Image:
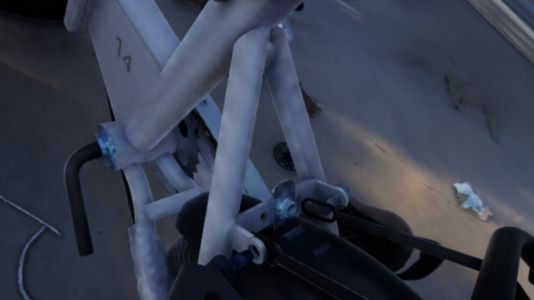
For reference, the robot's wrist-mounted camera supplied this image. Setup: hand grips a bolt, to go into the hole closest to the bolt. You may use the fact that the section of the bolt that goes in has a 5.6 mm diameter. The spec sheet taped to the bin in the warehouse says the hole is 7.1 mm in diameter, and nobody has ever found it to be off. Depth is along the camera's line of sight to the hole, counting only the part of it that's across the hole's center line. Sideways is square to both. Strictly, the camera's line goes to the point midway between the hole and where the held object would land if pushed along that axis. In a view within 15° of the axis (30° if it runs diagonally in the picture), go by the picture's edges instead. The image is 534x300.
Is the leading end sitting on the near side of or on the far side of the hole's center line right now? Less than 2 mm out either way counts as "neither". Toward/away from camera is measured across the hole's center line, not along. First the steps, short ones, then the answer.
Leading end at [248, 255], hole at [253, 251]
Gap along the axis ≈ 3.4 mm
Pushed straight in, it lands at [253, 252]
Its miss has a component of 0.2 px to the far side
Scale that way ≈ 1.24 px/mm
Offset = 0.2 / 1.24 = 0.2 mm
Answer: neither
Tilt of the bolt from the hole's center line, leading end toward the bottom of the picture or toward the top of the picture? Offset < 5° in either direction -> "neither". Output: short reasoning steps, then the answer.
Leading end at [248, 255]
10 mm back along its center line: [234, 263]
If it were straight, that would be at [231, 266]
The difference has a component of 1.4 px toward the top of the picture
At about 2.47 px/mm, that's 1.4 / 2.47 = 0.6 mm
Its rear end leans asin(0.6 / 10) = 3° that way, so its leading end points toward the bottom of the picture
Answer: neither
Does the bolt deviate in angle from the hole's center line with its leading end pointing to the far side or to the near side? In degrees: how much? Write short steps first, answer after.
Leading end at [248, 255]
10 mm back along its center line: [234, 263]
If it were straight, that would be at [231, 266]
The difference has a component of 3.5 px to the near side
At about 1.18 px/mm, that's 3.5 / 1.18 = 3.0 mm
Its rear end leans asin(3.0 / 10) = 17° that way, so its leading end points to the far side
Answer: Far side, 17°
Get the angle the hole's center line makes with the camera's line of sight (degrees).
56°
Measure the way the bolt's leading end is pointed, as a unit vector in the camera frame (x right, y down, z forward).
[0.60, -0.07, 0.80]
